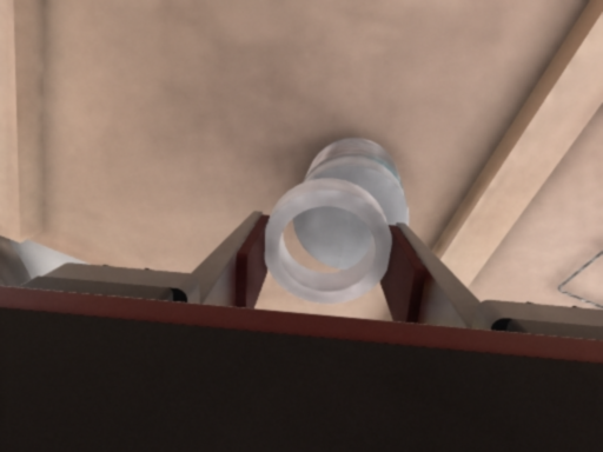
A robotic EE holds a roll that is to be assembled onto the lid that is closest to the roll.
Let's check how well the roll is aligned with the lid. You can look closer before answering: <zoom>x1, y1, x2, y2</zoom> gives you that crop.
<zoom>200, 40, 500, 340</zoom>
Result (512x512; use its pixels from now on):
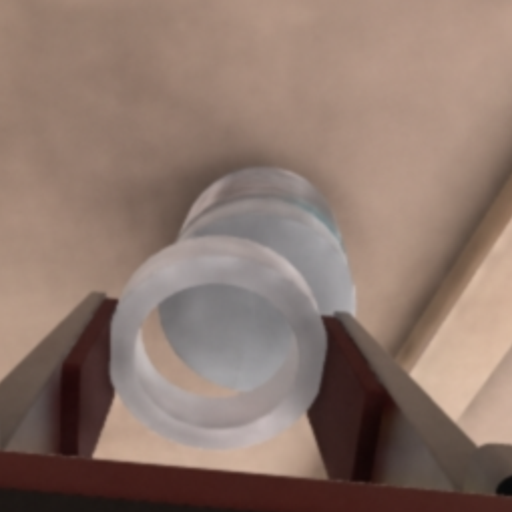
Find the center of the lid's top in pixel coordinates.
(253, 309)
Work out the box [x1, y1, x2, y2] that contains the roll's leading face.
[115, 234, 319, 416]
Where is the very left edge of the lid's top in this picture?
(156, 296)
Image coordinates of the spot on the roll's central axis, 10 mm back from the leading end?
(215, 353)
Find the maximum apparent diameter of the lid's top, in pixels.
199
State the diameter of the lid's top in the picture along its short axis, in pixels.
179
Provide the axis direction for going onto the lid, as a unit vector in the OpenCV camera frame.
[0.15, -0.42, 0.90]
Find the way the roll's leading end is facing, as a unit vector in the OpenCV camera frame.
[0.07, -0.43, 0.90]
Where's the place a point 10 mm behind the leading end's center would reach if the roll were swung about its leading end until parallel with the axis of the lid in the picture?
(211, 353)
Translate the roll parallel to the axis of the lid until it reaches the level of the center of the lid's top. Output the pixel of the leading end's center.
(222, 300)
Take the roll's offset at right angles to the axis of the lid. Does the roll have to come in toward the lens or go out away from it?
out
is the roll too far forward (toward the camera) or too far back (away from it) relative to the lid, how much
too far forward, 1.2 mm
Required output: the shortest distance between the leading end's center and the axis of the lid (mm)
8.1
